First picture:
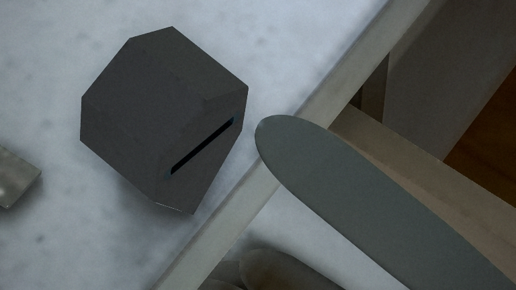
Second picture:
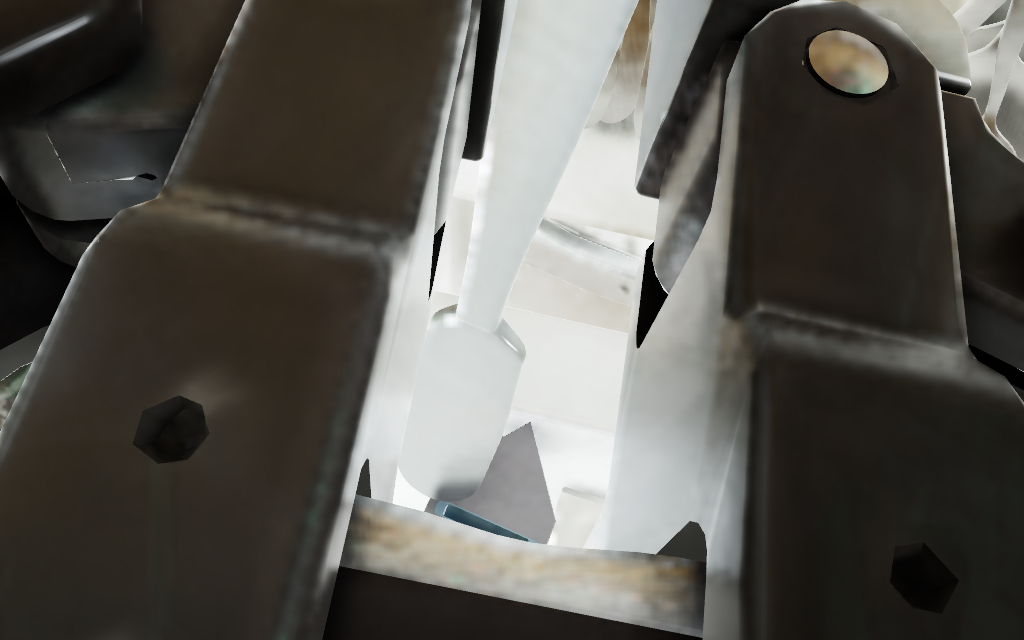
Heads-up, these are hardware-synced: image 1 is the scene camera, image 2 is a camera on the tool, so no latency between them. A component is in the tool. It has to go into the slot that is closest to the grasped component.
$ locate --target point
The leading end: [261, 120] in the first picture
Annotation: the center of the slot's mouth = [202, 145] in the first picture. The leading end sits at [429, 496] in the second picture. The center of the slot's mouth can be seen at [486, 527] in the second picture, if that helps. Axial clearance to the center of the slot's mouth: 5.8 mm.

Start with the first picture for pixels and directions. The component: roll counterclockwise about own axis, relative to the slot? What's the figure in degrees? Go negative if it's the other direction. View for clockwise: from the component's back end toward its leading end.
2
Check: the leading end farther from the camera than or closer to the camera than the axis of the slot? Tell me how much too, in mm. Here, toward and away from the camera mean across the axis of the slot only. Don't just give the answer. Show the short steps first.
The first picture: leading end at [261, 120], slot at [202, 145]
The second picture: leading end at [429, 496], slot at [486, 527]
Let g be the gap along the axis, d the offset away from the first picture's camera, and s the offset downward in the first picture
s ≈ -15.7 mm
In the first picture it looks 8.4 mm out along the axis: 0.94 g + 0.34 d + 0.01 s = 8.4
In the second picture it looks 0.1 mm out along the axis: 0.31 g + 0.78 d + 0.55 s = 0.1
Solving: g = 5.9 mm, d = 8.9 mm
Answer: Farther, 8.9 mm
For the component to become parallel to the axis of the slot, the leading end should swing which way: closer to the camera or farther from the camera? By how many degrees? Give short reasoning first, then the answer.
Leading end at [261, 120]
50 mm back along its center line: [395, 230]
If it were straight, that would be at [396, 228]
The difference has a component of 0.3 px farther from the camera
At about 0.9 px/mm, that's 0.3 / 0.9 = 0.3 mm
Its back end leans asin(0.3 / 50) = 0° that way
Answer: 0 degrees
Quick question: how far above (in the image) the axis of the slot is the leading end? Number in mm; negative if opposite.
15.7
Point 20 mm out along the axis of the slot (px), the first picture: [255, 188]
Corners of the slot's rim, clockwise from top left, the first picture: [171, 168], [234, 115], [233, 123], [170, 176]
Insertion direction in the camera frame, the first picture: [-0.74, -0.59, 0.32]
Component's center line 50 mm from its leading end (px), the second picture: [451, 427]
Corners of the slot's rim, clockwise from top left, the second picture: [447, 503], [529, 539], [524, 552], [442, 515]
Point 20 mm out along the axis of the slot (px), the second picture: [497, 506]
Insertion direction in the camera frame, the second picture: [-0.17, 0.48, 0.86]
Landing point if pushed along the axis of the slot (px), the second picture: [427, 502]
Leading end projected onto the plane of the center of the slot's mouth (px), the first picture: [246, 108]
